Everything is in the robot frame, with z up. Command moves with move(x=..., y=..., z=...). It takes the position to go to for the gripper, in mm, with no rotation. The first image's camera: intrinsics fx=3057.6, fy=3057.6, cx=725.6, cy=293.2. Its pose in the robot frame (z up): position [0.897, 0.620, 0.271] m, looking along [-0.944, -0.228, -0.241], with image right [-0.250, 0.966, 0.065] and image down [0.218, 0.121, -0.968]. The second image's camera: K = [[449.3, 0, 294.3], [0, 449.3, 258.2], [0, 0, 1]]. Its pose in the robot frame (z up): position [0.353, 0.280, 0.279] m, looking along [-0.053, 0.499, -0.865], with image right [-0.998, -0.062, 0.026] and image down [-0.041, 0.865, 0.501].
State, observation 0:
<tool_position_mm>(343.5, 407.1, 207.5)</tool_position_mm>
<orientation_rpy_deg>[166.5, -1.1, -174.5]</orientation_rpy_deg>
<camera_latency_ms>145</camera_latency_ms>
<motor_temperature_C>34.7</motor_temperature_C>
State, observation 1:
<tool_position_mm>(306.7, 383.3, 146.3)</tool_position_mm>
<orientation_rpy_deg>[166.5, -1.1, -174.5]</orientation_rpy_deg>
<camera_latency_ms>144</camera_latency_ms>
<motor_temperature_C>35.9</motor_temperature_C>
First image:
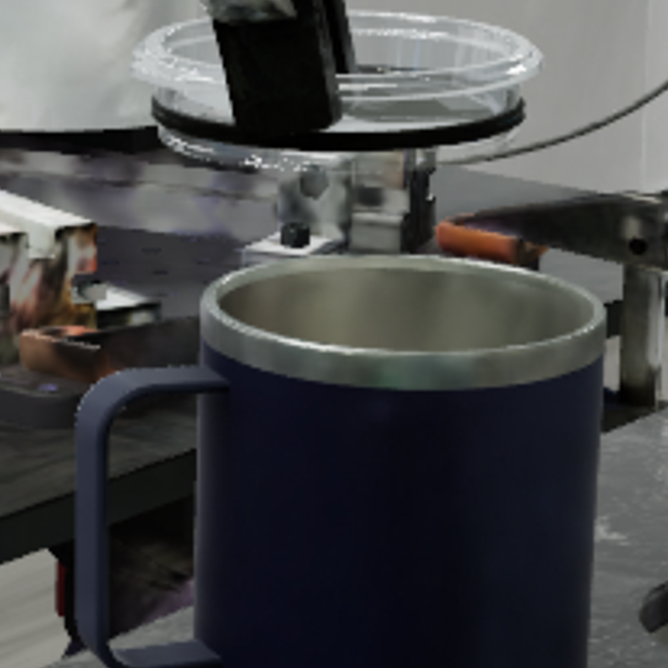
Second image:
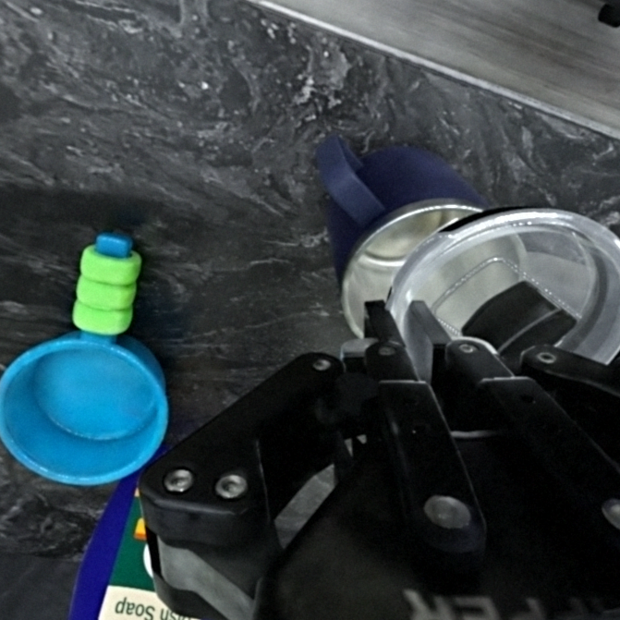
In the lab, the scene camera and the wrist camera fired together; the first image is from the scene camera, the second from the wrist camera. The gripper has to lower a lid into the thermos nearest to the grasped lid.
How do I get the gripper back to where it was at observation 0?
move(x=343.5, y=407.1, z=207.5)
